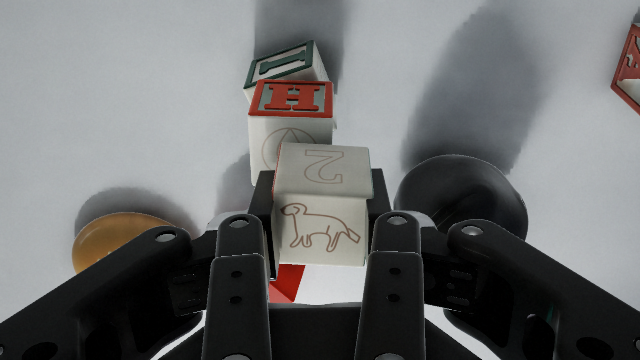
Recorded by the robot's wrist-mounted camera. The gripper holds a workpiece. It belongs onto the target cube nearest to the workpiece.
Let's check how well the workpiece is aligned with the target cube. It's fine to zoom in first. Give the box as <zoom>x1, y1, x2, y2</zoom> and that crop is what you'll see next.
<zoom>180, 40, 470, 330</zoom>
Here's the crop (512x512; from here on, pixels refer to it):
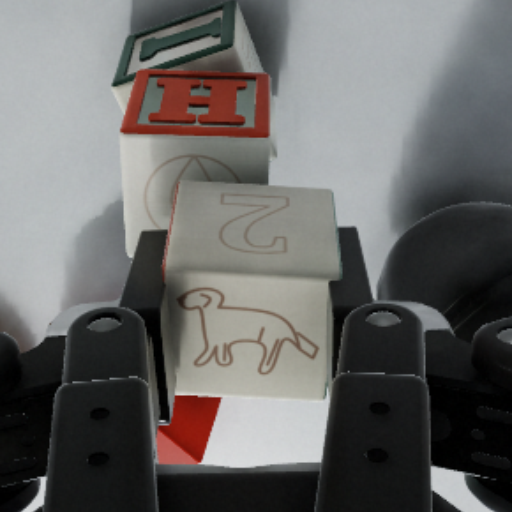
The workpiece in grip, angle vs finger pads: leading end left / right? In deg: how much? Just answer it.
0 deg
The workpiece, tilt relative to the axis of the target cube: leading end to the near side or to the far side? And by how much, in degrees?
Far side, 1 deg
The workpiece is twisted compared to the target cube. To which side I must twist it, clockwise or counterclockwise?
Counterclockwise
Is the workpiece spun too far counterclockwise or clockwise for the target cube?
Clockwise
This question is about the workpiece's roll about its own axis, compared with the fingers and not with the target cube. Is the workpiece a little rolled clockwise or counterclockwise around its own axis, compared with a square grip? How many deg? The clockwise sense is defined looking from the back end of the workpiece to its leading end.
Clockwise, 5 deg
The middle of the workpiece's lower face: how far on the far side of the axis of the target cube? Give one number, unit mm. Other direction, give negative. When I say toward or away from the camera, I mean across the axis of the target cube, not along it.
7
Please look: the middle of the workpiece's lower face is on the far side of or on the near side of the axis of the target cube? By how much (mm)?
Far side, 7 mm
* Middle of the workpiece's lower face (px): (251, 245)
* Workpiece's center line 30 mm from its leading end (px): (248, 336)
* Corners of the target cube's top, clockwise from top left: (117, 130), (271, 135), (265, 264), (125, 260)
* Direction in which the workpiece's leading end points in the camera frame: [0.02, -0.54, 0.84]
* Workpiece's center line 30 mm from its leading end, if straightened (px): (249, 340)
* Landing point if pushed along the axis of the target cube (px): (251, 234)
